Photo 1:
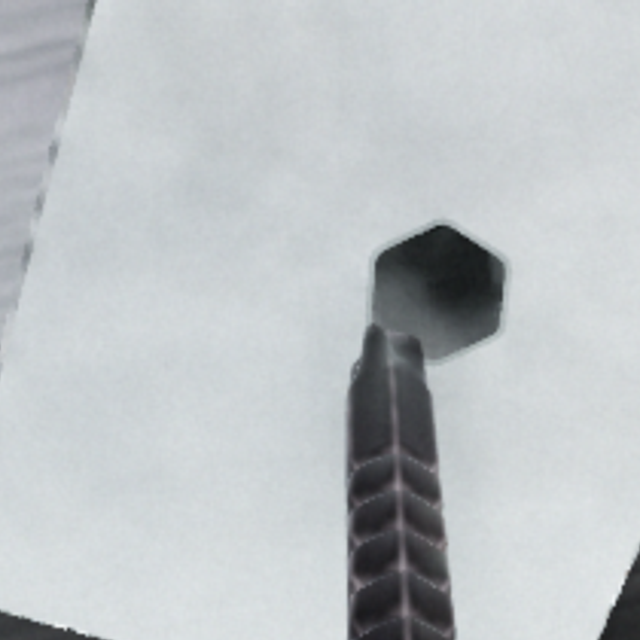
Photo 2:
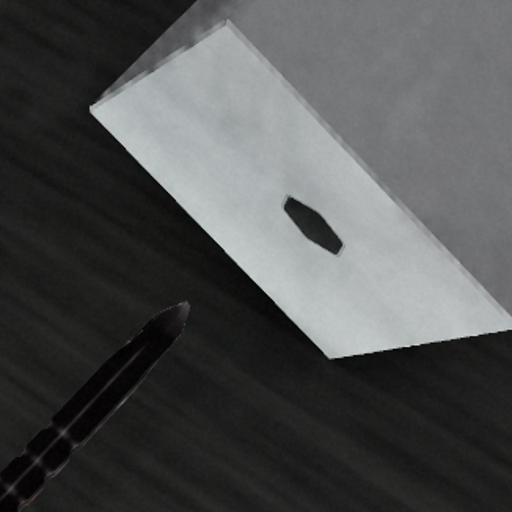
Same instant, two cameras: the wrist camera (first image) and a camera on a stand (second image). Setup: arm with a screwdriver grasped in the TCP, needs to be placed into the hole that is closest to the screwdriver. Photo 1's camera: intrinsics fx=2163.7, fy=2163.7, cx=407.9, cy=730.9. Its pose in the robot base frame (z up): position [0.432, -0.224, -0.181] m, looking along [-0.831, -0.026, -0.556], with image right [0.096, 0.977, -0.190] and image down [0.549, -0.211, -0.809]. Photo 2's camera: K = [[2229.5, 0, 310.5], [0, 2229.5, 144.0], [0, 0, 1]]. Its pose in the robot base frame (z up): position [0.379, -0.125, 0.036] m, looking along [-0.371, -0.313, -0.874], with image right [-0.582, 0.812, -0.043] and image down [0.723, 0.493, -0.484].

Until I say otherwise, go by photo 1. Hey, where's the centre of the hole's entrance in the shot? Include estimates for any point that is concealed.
[438, 293]
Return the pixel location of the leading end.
[384, 335]
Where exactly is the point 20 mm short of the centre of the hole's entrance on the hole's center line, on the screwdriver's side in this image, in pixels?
[446, 403]
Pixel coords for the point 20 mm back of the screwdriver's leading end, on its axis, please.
[391, 452]
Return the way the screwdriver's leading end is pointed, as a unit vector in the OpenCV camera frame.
[-0.03, -0.52, 0.86]
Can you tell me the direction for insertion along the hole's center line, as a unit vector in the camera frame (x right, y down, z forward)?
[-0.02, -0.56, 0.83]
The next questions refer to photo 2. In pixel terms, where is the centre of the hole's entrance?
[312, 225]
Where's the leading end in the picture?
[187, 303]
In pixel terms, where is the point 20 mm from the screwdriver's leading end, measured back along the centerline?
[90, 407]
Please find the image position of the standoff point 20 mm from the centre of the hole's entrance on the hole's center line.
[220, 324]
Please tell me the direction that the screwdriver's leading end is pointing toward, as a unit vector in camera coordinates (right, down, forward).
[0.63, -0.67, 0.40]
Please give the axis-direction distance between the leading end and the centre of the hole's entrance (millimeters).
22.6
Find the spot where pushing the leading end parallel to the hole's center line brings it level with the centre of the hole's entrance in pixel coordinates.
[293, 190]
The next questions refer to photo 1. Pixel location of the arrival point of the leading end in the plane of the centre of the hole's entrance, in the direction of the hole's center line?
[382, 216]
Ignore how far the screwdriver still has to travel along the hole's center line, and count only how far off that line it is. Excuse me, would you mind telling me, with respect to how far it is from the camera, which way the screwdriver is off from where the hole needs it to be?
Too near the camera
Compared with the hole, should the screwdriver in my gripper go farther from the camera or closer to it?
It should go farther from the camera.
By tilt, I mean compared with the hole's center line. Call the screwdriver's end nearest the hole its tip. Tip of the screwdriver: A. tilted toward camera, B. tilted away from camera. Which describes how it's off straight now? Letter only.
B
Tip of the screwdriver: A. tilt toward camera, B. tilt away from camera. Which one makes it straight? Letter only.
A
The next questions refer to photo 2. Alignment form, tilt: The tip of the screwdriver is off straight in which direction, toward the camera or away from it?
The tip is off straight by 3° away from the camera.
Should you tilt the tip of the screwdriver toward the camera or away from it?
toward
